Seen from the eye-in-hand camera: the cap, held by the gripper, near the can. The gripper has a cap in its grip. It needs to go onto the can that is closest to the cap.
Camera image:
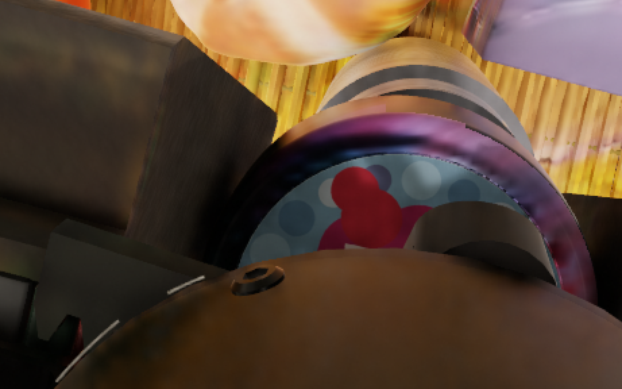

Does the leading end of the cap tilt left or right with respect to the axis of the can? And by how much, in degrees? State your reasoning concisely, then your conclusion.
Leading end at (396, 273)
10 mm back along its center line: (396, 298)
If it were straight, that would be at (396, 299)
The difference has a component of 0.0 px left
At about 7.88 px/mm, that's 0.0 / 7.88 = 0.0 mm
Its back end leans asin(0.0 / 10) = 0° that way
=> 0°

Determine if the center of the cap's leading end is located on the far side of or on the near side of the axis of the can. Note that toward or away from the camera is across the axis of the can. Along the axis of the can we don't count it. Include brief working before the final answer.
Leading end at (396, 273), can at (417, 206)
Gap along the axis ≈ 31.1 mm
Pushed straight on, it lands at (395, 212)
Its miss has a component of 5.6 px to the far side
Scale that way ≈ 5.81 px/mm
Offset = 5.6 / 5.81 = 1.0 mm
=> Far side

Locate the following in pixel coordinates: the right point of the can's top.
(537, 200)

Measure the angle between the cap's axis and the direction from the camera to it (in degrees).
18
